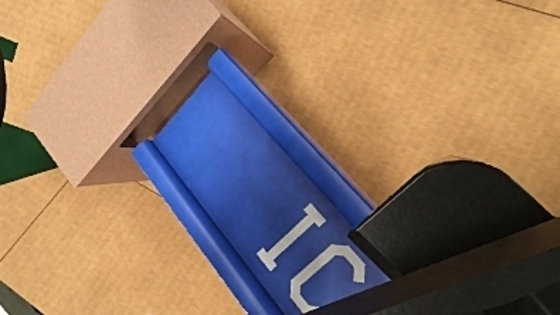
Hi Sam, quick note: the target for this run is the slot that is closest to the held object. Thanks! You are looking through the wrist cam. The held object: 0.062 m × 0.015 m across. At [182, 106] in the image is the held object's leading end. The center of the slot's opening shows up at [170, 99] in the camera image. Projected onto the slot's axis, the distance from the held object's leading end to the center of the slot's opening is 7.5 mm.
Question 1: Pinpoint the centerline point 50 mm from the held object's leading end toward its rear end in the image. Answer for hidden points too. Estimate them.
[251, 189]
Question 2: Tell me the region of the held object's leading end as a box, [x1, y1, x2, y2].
[129, 46, 236, 157]
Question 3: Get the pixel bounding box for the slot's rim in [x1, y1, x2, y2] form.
[118, 40, 224, 148]
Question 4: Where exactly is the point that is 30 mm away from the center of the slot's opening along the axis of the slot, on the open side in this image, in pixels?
[211, 147]
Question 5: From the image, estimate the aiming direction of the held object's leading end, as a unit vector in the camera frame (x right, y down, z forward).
[-0.60, -0.72, 0.34]
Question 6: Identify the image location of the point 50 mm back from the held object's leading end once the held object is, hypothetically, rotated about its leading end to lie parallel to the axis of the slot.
[254, 190]
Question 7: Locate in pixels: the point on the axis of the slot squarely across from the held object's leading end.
[180, 110]
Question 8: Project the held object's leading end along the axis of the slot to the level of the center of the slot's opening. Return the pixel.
[172, 94]
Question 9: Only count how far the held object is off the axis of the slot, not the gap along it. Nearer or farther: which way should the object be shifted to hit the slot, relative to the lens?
Farther
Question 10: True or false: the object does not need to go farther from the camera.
False
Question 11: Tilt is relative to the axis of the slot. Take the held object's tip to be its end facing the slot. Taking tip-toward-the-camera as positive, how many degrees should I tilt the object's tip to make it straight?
6 degrees
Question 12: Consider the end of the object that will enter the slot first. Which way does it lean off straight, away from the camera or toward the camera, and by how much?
Away from the camera, 6°
